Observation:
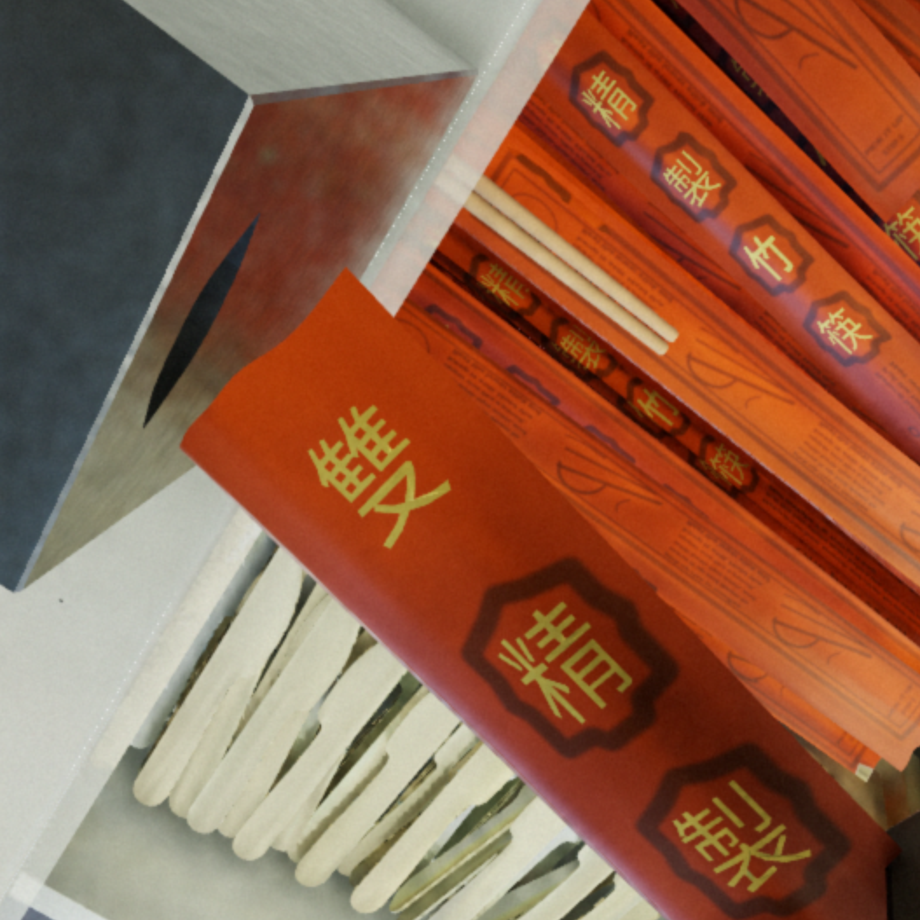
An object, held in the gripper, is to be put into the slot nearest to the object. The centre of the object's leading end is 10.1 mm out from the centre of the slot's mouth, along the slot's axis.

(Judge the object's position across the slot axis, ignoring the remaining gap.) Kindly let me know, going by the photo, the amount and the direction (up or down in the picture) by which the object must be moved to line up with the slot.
Down, 1 mm
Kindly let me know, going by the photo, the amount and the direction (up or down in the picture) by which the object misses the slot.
Up, 1 mm
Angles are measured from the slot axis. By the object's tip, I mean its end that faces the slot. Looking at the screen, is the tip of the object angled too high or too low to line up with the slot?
Too high
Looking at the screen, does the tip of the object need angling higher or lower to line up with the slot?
Lower
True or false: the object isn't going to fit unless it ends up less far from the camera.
False
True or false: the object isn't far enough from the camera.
True
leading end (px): [253, 357]
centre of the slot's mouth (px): [197, 326]
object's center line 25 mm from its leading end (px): [437, 543]
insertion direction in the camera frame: [-0.80, -0.57, -0.19]
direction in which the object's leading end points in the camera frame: [-0.68, -0.72, -0.17]
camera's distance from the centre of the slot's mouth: 12.8 cm
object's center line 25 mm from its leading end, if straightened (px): [469, 507]
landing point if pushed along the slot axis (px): [160, 292]
